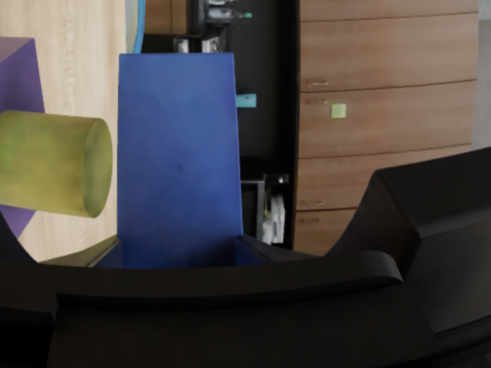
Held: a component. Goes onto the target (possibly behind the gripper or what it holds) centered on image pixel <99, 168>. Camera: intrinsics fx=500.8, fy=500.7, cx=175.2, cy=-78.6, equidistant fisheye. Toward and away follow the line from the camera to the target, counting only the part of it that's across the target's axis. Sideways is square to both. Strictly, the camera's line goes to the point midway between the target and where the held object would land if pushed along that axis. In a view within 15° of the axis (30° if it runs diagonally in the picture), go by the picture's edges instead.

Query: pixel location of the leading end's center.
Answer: (127, 175)

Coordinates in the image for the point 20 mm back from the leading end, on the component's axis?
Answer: (182, 175)

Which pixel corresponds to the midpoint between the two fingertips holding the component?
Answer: (175, 244)

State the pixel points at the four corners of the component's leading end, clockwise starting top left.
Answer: (117, 50), (135, 96), (136, 260), (116, 295)

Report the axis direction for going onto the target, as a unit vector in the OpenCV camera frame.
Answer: [-0.99, 0.04, 0.16]

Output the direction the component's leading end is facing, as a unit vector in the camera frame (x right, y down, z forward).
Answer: [-1.00, 0.01, -0.01]

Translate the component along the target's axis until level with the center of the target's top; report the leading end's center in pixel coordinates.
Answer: (101, 173)

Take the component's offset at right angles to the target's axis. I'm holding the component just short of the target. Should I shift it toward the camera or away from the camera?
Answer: I should shift it toward the camera.

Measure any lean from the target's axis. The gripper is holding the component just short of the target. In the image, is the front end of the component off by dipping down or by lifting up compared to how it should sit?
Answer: down

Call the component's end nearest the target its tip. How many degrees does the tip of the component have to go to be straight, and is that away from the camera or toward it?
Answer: 9°, away from the camera

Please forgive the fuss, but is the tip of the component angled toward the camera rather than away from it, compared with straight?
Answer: Yes
